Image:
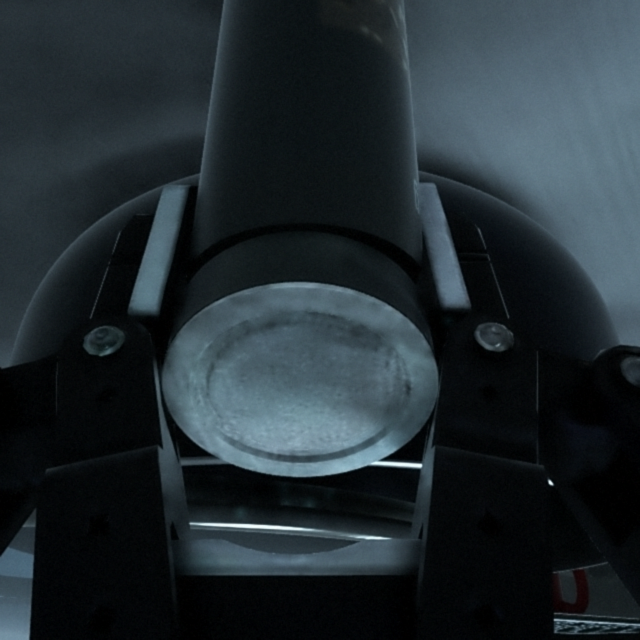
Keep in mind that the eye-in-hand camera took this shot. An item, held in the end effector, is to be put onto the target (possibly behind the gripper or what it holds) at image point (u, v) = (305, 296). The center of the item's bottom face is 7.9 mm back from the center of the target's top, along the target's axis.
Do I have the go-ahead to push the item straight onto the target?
Not yet. Tilt the item's rear end 21° further from the camera, pivoting on its leading end. Then slide it straight on.
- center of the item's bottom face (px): (301, 337)
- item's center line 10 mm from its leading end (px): (300, 381)
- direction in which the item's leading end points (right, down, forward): [0.00, -0.65, 0.76]
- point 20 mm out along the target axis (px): (301, 407)
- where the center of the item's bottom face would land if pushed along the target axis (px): (303, 295)
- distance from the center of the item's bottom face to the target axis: 0.4 mm
